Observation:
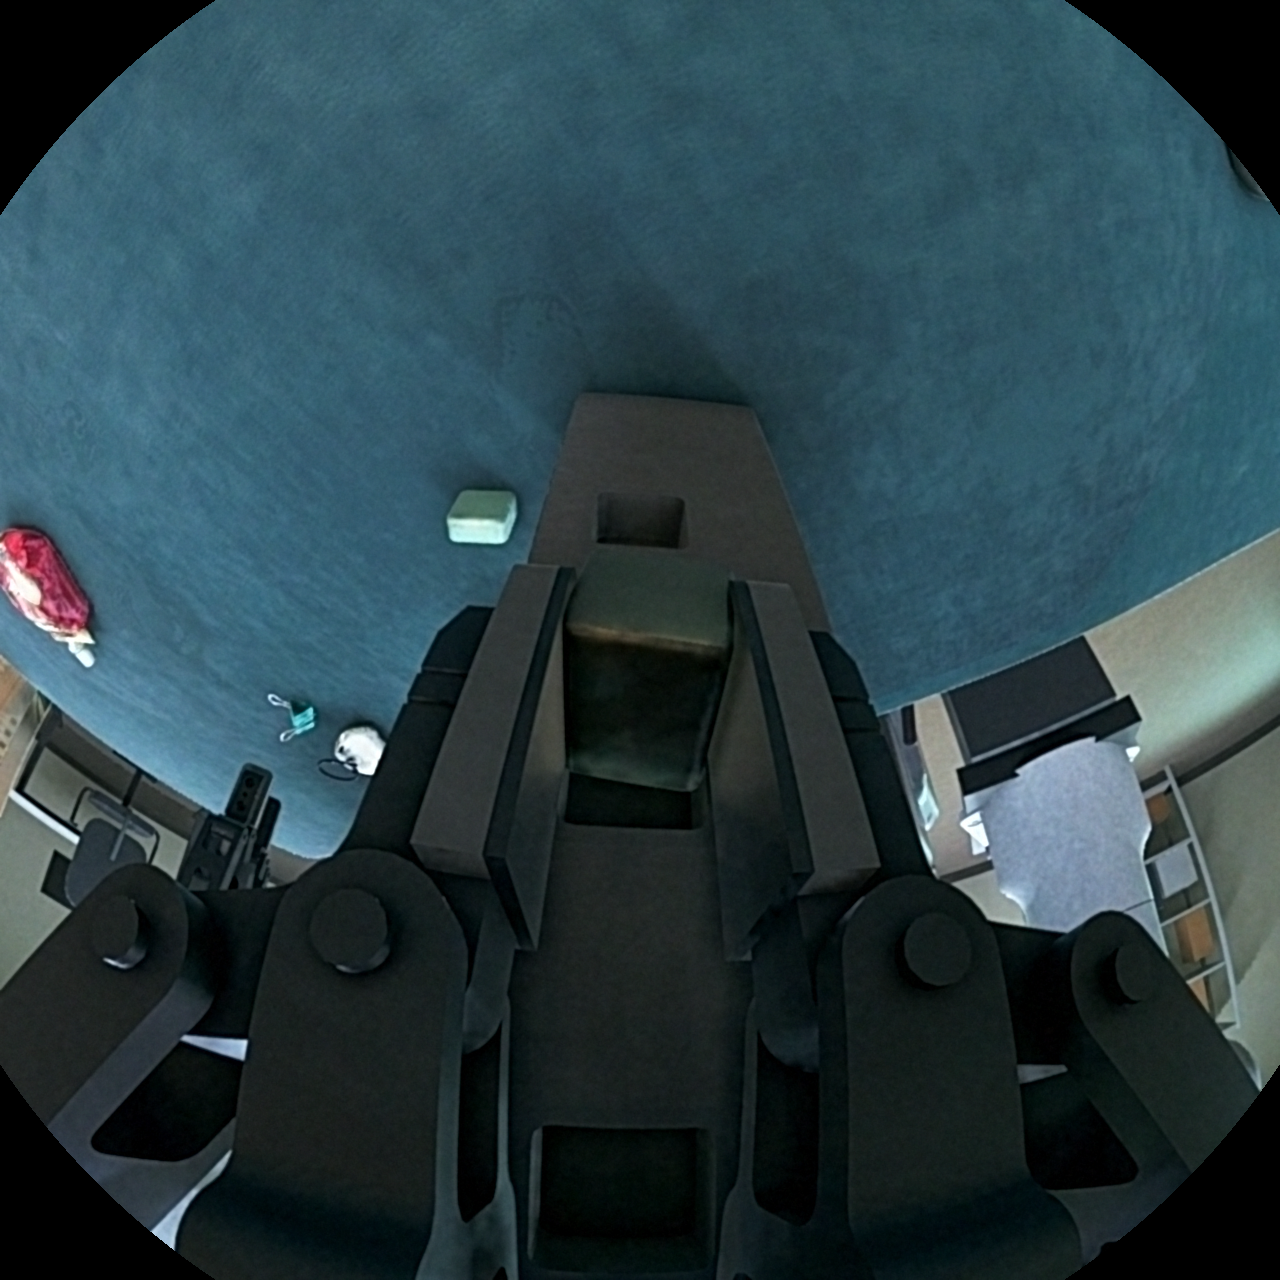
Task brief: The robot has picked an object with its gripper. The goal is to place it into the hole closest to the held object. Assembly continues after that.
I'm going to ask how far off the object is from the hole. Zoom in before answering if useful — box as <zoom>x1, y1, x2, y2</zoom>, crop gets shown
<zoom>390, 570, 750, 930</zoom>
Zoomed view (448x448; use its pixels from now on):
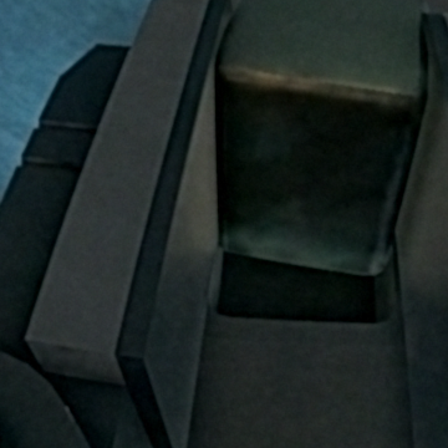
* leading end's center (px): (308, 204)
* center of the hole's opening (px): (304, 238)
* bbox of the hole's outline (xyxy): [206, 161, 396, 324]
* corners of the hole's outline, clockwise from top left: (223, 161), (387, 171), (396, 324), (206, 315)
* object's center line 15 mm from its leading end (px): (321, 95)
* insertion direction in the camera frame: [-0.08, 0.67, 0.74]
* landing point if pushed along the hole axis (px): (303, 238)
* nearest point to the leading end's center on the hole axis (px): (308, 205)
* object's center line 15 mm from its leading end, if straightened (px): (320, 117)

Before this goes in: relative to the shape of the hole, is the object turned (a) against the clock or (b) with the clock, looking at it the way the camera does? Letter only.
b

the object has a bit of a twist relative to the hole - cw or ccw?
cw

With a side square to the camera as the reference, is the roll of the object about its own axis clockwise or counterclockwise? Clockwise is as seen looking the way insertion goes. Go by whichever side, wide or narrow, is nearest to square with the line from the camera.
clockwise

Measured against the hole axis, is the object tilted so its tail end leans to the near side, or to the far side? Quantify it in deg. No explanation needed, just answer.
11 deg to the far side

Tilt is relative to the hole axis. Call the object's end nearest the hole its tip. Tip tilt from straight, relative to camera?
11° toward the camera.

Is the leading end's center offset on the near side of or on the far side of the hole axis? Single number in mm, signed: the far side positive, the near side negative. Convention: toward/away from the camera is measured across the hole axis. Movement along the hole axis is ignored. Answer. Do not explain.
0

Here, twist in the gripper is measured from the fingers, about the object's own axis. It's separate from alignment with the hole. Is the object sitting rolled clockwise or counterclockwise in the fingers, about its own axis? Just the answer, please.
clockwise
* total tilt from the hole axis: 11 deg
